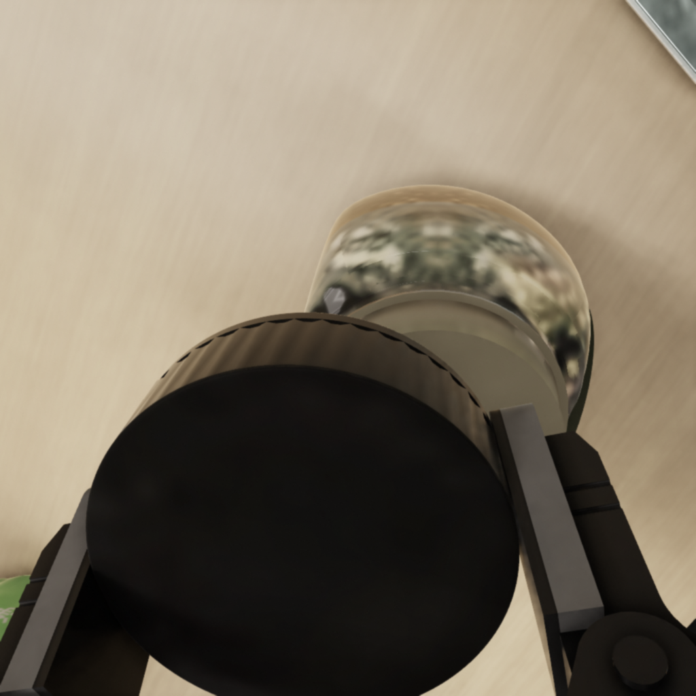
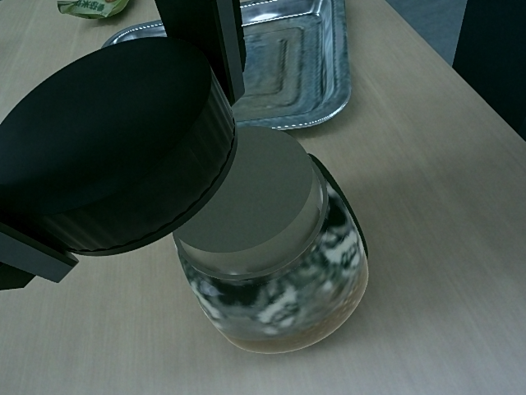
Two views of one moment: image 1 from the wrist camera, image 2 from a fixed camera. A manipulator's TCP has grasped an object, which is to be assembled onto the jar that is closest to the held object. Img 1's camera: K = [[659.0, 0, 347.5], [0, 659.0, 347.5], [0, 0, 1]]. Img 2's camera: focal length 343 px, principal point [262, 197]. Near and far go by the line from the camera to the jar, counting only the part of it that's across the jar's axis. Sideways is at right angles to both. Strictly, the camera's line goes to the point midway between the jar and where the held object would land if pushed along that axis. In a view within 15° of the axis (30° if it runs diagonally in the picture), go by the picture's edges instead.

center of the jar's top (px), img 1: [431, 452]
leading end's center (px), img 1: [315, 485]
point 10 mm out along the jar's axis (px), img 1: [434, 479]
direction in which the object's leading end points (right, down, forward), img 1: [0.06, -0.39, 0.92]
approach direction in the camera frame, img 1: [0.06, -0.39, 0.92]
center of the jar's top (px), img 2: [235, 181]
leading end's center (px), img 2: [137, 158]
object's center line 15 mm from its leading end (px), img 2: [106, 122]
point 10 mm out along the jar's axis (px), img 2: [225, 164]
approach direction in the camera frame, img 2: [0.24, 0.56, 0.80]
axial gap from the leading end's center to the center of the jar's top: 25.6 mm
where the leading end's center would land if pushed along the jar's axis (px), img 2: [175, 205]
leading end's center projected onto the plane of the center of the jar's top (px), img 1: [328, 413]
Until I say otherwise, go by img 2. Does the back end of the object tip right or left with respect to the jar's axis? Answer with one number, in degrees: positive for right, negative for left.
0
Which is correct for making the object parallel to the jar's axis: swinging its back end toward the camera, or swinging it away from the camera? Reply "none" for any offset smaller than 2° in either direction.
none
